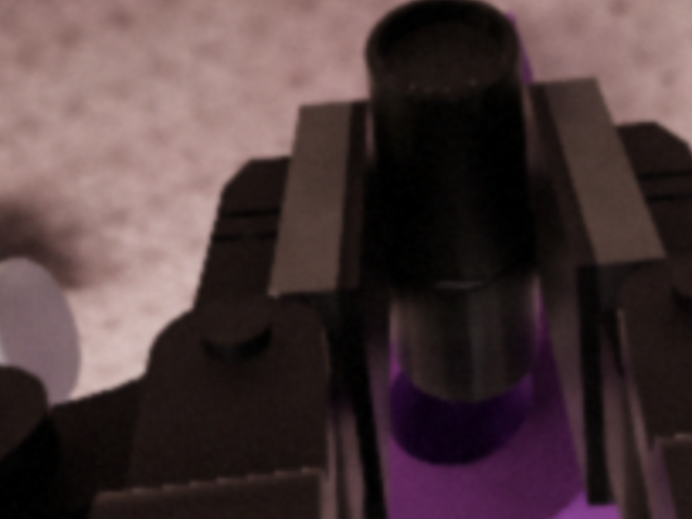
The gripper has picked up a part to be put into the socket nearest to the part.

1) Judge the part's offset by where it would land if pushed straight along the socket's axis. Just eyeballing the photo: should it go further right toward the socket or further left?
It should go further left.
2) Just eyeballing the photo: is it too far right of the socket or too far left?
It's too far right.
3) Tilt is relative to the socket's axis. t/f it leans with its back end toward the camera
true
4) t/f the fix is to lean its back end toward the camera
false
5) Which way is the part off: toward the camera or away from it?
Away from the camera, 2.4 mm.
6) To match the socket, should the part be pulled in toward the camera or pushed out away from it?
Pulled in
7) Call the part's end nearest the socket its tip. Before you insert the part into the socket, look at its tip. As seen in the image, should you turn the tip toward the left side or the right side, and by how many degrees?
The right side, 11 degrees
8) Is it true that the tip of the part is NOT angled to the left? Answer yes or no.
no
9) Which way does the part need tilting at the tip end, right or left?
Right
